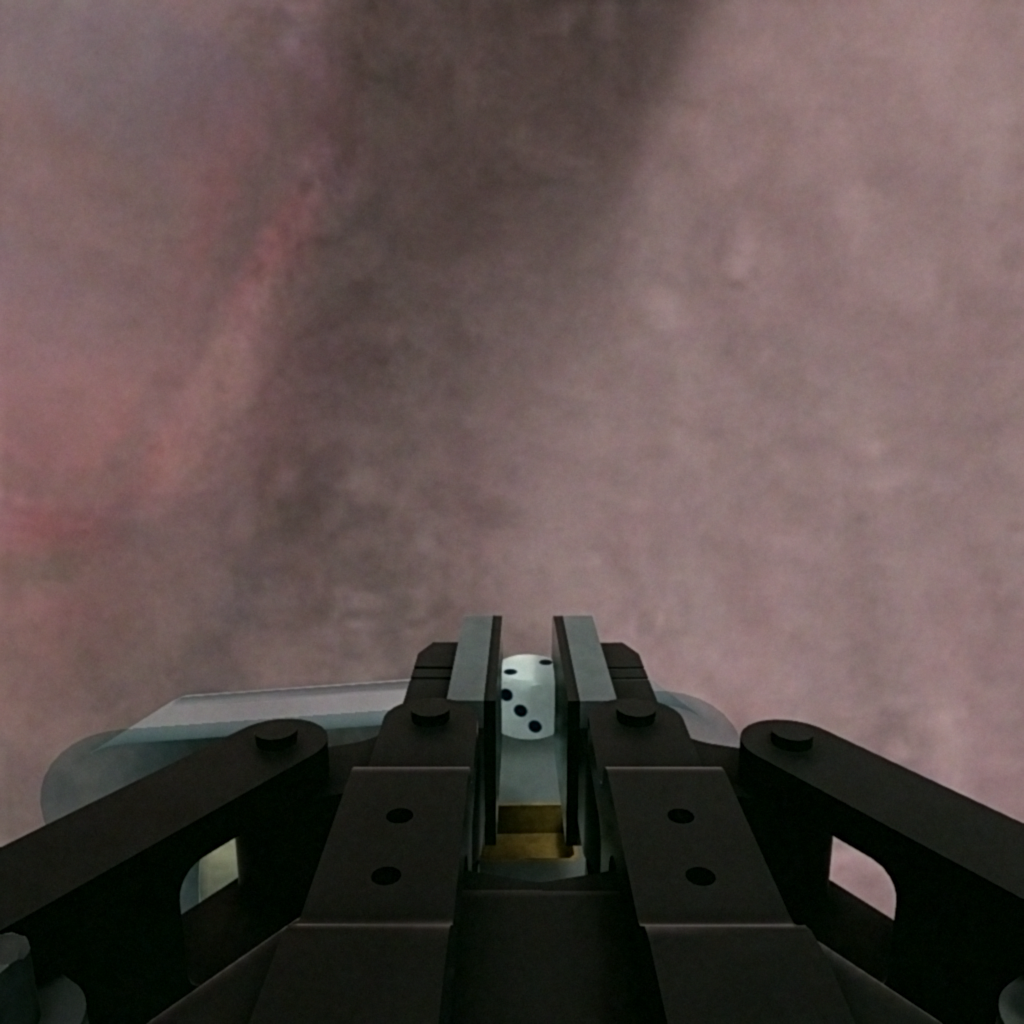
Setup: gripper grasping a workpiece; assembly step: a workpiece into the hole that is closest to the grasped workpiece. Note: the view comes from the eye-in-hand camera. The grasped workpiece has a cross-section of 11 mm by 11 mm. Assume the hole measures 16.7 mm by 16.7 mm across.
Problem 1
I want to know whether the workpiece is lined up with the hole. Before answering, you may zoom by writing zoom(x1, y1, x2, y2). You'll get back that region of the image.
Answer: zoom(400, 510, 820, 930)
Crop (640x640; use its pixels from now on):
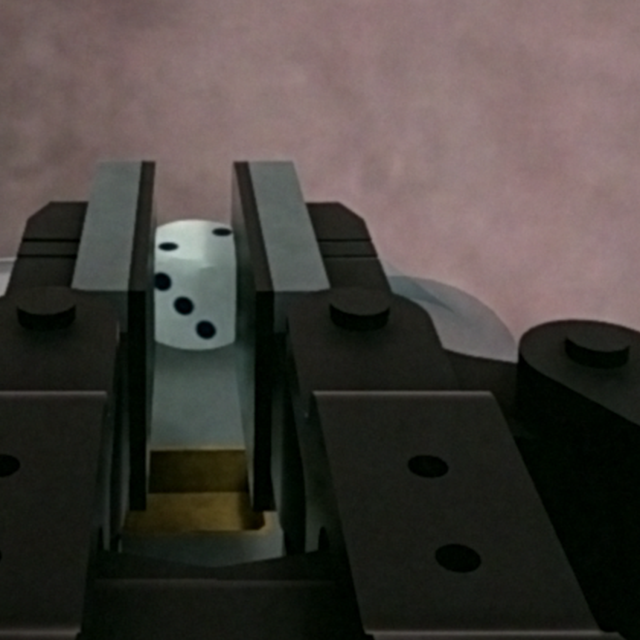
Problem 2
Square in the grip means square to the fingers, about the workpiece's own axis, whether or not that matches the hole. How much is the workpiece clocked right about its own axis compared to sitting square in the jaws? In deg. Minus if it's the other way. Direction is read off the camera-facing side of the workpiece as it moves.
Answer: -14.3
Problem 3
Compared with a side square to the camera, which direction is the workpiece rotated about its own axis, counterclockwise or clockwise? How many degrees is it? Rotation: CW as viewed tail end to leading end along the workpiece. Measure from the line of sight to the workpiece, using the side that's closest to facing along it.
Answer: 13.4 deg clockwise
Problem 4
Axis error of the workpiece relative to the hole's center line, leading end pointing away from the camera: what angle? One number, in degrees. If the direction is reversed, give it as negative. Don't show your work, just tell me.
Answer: -0.4
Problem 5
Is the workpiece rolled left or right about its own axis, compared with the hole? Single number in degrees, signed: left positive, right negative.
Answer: +16.2
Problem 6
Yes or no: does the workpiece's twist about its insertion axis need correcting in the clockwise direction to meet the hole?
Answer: No
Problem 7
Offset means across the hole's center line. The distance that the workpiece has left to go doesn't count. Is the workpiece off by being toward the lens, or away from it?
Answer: Toward the lens, 9.1 mm.
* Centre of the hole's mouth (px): [193, 488]
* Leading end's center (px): [195, 327]
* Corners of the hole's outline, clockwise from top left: [127, 450], [254, 449], [266, 530], [127, 531]
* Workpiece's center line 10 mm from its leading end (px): [195, 247]
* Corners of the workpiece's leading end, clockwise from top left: [161, 299], [251, 310], [231, 356], [136, 344]
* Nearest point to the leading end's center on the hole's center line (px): [196, 289]
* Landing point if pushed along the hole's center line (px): [192, 534]
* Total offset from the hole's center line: 9.1 mm
